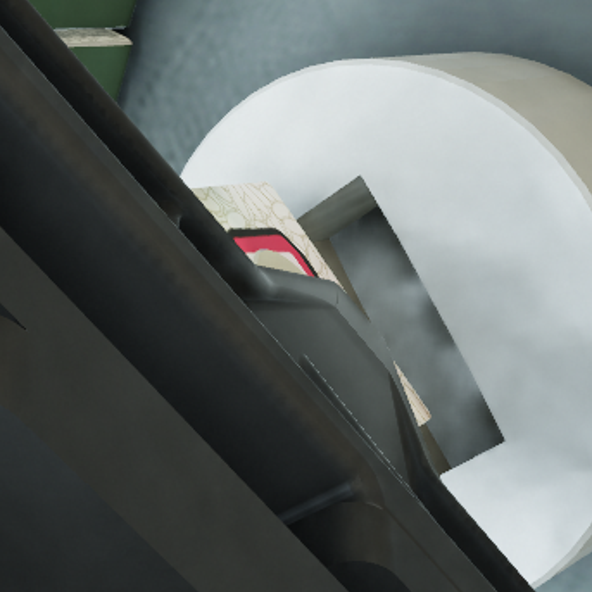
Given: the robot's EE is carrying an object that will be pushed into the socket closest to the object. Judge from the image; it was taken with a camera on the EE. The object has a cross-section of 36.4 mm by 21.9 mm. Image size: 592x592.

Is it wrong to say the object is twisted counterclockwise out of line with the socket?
No
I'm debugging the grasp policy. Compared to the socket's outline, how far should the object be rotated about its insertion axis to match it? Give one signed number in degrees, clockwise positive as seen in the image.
5°
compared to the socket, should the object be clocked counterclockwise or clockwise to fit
clockwise
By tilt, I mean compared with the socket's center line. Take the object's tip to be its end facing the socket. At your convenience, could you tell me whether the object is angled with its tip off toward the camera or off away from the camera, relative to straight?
Away
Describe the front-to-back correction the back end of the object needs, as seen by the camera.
Leaning away from the camera
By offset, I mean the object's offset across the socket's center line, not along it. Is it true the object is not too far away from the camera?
No
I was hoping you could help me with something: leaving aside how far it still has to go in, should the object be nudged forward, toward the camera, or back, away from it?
forward
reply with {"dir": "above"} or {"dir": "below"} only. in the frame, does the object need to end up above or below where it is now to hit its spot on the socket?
{"dir": "below"}
